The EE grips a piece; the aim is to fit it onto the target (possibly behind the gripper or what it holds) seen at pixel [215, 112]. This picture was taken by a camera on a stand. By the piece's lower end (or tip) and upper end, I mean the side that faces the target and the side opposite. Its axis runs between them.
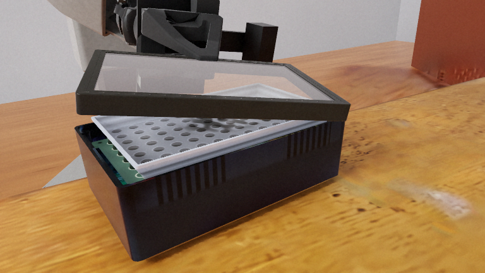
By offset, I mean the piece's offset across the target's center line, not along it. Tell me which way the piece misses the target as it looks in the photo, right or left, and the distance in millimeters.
Left, 1.9 millimeters

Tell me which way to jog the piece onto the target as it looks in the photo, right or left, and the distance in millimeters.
Right, 1.9 millimeters

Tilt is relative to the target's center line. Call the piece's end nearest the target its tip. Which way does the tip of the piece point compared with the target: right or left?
Left

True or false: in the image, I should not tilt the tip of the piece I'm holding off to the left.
True

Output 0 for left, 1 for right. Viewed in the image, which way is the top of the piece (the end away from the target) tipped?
1

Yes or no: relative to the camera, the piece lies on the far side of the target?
Yes

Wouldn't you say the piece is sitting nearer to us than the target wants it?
No

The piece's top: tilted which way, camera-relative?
Toward the camera.

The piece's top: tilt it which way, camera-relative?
Away from the camera.
